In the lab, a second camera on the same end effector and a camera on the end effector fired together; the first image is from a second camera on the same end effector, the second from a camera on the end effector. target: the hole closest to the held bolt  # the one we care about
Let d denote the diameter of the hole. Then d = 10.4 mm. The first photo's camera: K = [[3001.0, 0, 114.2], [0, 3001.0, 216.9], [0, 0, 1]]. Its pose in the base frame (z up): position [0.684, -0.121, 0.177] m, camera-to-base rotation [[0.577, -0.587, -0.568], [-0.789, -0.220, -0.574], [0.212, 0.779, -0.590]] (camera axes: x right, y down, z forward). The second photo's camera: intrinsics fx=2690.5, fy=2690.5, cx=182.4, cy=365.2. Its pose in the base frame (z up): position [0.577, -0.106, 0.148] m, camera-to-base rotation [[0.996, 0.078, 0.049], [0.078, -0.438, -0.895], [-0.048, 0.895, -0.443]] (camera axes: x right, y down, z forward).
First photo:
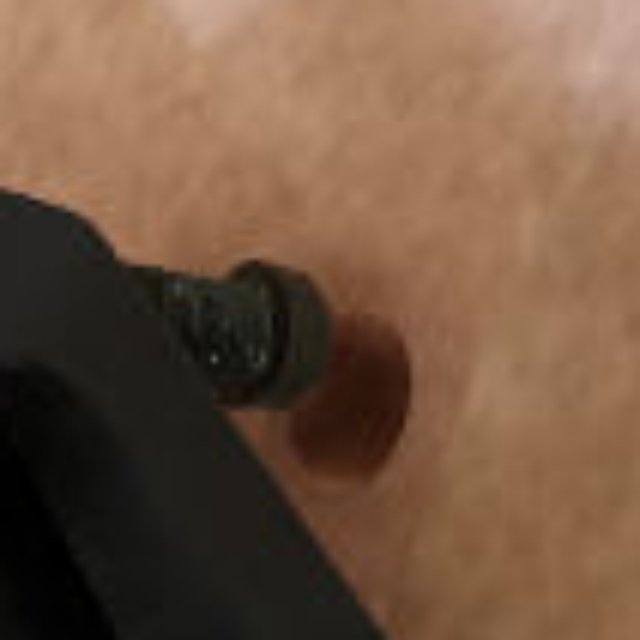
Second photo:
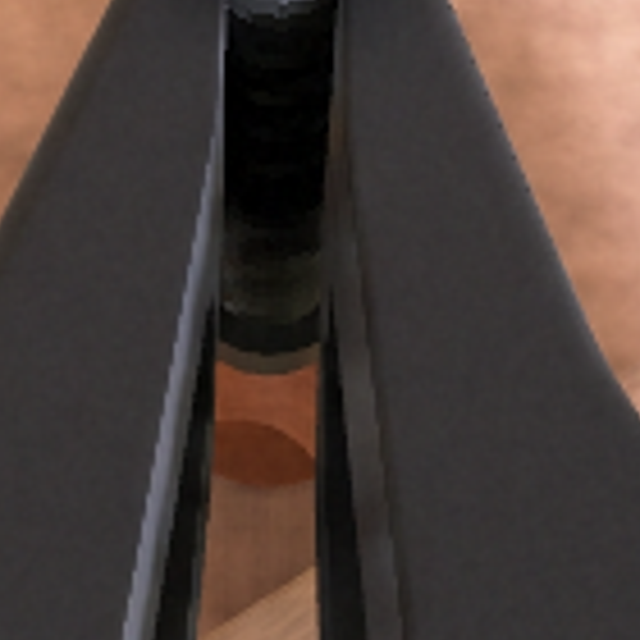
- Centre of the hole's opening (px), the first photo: (349, 400)
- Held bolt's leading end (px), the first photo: (301, 344)
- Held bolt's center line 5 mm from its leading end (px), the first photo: (230, 332)
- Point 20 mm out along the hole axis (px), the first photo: (68, 330)
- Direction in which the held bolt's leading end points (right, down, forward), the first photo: [0.83, 0.16, 0.53]
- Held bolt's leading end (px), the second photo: (268, 314)
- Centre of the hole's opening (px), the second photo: (265, 395)
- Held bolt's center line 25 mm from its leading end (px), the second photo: (279, 54)
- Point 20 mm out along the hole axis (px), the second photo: (311, 205)
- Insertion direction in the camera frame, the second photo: [-0.08, 0.44, 0.90]
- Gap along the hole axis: 2.2 mm
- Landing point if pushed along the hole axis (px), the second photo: (263, 333)
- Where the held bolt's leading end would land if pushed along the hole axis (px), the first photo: (330, 351)
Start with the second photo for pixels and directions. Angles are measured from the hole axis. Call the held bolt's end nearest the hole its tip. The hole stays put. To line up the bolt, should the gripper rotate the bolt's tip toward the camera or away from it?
Rotate the tip 2° toward the camera.
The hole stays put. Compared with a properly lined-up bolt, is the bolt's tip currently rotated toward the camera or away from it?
The tip is rotated 2° away from the camera.
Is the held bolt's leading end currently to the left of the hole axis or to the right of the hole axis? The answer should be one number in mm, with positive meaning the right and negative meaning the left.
-0.8
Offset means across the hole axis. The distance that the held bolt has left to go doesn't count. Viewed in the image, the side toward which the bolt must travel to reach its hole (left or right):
Right
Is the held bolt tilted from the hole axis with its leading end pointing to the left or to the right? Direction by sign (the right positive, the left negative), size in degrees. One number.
+5
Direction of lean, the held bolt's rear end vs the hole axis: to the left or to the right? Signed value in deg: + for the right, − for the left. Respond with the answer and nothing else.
-5
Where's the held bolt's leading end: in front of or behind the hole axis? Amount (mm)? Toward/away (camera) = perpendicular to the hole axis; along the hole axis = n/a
Behind, 3.5 mm
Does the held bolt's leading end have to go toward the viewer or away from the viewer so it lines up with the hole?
Toward
